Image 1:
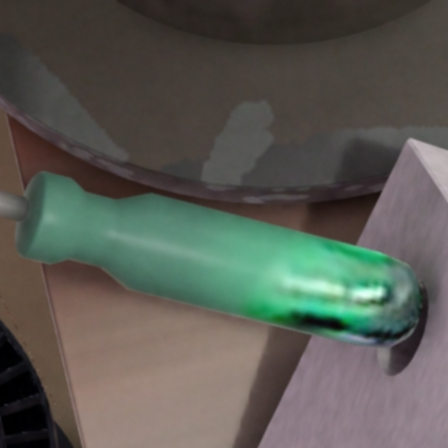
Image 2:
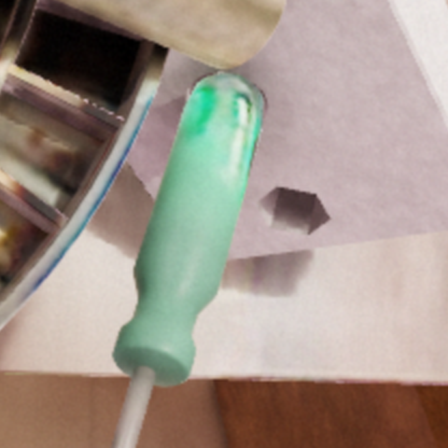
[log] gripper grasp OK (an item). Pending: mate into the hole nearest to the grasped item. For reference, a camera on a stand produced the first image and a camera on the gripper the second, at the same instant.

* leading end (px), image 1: (410, 309)
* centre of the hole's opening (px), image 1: (402, 326)
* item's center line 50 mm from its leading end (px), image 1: (122, 238)
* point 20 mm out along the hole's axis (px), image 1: (295, 295)
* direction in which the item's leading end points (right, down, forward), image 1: [0.89, 0.22, 0.39]
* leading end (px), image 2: (231, 89)
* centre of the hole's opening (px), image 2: (226, 102)
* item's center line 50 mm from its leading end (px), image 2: (172, 294)
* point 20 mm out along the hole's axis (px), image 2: (205, 173)
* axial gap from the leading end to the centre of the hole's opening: 2.1 mm
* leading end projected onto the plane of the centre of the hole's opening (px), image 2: (233, 82)
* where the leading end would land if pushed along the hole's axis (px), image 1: (421, 312)
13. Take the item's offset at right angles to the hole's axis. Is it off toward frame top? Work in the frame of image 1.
Yes
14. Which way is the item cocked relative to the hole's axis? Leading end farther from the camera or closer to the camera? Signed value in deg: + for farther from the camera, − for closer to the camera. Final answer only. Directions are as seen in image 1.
-4
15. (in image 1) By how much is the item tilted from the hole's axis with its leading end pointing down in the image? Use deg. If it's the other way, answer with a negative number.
-3
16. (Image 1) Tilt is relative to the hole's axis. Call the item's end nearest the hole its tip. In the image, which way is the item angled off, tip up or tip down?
Tip up
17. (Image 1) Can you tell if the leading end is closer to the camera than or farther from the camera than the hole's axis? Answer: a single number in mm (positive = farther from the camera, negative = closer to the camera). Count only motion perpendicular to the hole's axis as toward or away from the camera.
-5.3
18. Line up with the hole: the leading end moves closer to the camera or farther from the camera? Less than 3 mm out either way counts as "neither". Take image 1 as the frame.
farther
